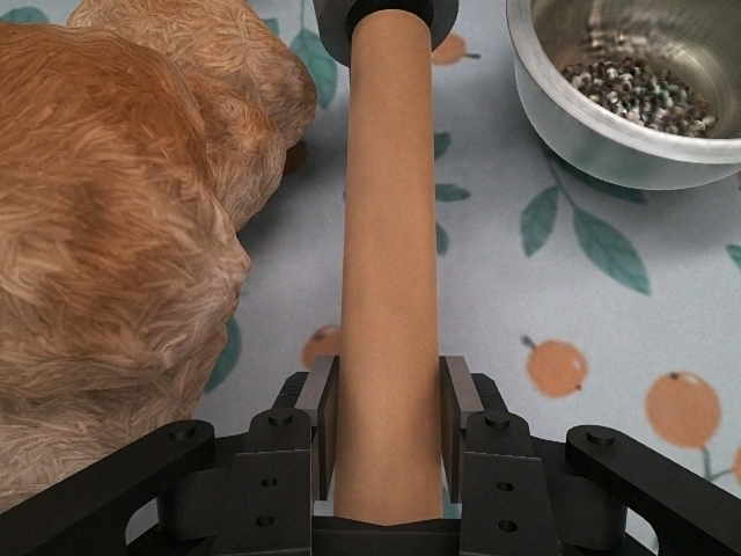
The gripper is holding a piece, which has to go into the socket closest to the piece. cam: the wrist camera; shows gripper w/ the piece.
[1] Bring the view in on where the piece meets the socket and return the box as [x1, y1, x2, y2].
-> [230, 0, 620, 390]
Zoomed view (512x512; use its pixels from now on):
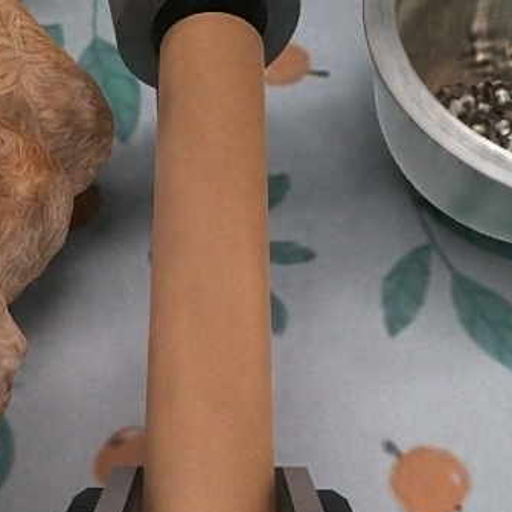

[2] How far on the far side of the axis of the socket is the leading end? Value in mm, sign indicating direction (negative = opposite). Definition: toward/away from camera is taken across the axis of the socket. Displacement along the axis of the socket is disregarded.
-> 2.6

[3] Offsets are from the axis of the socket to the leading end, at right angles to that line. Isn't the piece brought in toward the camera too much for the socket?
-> No

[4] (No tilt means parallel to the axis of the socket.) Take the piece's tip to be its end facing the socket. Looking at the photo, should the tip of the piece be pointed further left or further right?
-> It should be pointed further left.

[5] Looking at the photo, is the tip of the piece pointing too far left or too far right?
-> It's pointing too far right.

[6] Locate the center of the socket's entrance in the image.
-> (209, 29)

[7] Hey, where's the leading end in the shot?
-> (211, 50)

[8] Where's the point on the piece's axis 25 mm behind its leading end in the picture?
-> (211, 128)

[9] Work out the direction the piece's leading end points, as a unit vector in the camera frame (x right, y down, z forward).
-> [0.02, -0.93, 0.36]

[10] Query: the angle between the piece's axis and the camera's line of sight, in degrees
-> 46

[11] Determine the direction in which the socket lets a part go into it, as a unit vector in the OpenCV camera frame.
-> [-0.18, -0.91, 0.36]

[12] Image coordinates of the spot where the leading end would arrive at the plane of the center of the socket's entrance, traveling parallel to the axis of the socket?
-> (208, 37)

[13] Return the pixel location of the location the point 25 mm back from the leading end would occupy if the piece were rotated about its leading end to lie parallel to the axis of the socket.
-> (231, 126)

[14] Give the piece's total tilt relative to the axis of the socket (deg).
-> 12
